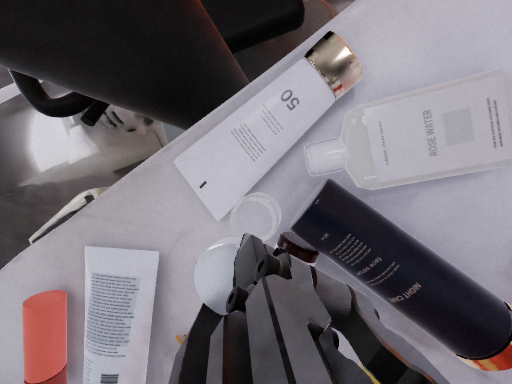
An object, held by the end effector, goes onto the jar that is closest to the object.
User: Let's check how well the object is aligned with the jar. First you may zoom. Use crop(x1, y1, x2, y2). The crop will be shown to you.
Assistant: crop(150, 160, 330, 340)
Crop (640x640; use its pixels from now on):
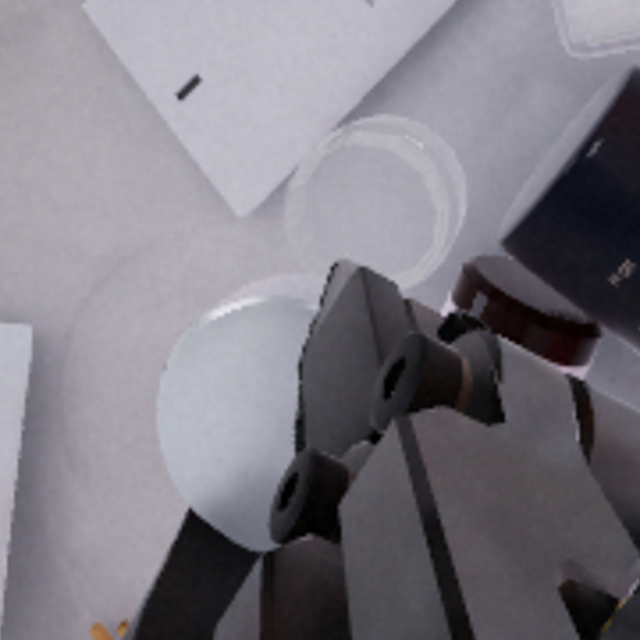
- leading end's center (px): (304, 393)
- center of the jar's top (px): (361, 218)
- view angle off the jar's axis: 19°
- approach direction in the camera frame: [0.21, -0.09, 0.97]
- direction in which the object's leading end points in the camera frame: [0.18, -0.04, 0.98]
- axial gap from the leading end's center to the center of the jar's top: 36.5 mm
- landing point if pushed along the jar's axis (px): (361, 310)
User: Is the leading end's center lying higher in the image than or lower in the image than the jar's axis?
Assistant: lower
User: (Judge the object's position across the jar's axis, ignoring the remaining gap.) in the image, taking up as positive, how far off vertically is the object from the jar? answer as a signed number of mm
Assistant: -18.0 mm
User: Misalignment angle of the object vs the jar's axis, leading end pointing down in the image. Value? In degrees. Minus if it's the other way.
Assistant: 3
